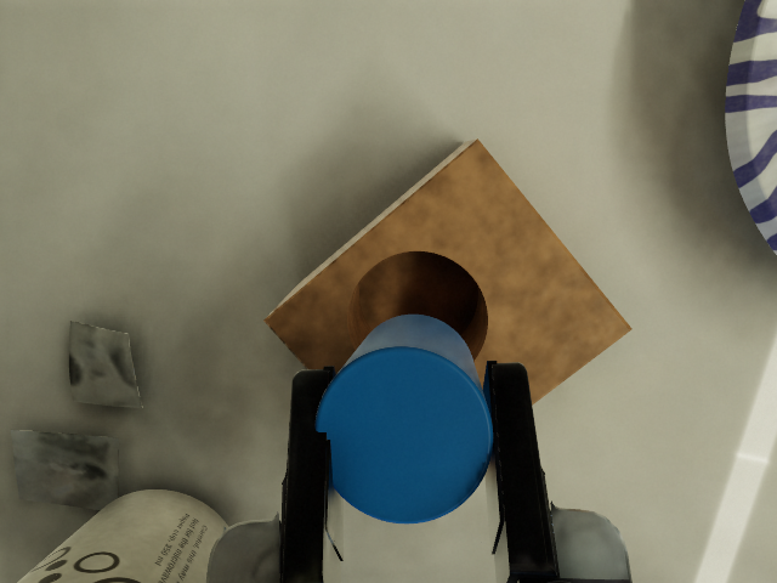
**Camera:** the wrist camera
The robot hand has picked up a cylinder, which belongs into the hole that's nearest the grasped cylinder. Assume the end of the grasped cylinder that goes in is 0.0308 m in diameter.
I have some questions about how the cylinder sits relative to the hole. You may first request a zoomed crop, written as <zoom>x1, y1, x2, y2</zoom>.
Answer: <zoom>100, 120, 530, 550</zoom>
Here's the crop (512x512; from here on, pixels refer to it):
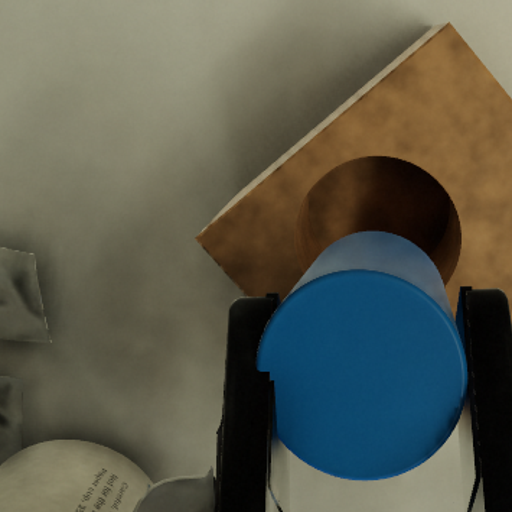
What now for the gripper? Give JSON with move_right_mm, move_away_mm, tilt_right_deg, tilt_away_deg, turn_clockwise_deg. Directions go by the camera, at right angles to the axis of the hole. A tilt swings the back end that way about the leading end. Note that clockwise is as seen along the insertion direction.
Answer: {"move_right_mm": 0.1, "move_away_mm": -11.6, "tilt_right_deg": 1, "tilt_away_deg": 8, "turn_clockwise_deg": 0}
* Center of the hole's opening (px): (377,239)
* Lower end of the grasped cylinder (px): (374,302)
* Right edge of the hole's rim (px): (461,243)
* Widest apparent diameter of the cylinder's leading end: 145 px
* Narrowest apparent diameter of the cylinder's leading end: 140 px
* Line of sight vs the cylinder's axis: 9°
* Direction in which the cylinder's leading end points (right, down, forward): [0.05, -0.05, 1.00]
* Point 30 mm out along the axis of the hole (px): (375,276)
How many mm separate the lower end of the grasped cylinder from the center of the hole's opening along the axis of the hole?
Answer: Unclear from nearly end-on: about 0 to 16 mm. A look from the side would settle it.
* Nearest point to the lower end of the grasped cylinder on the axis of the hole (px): (377,249)
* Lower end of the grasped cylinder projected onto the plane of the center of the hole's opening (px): (374,290)
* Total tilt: 8°
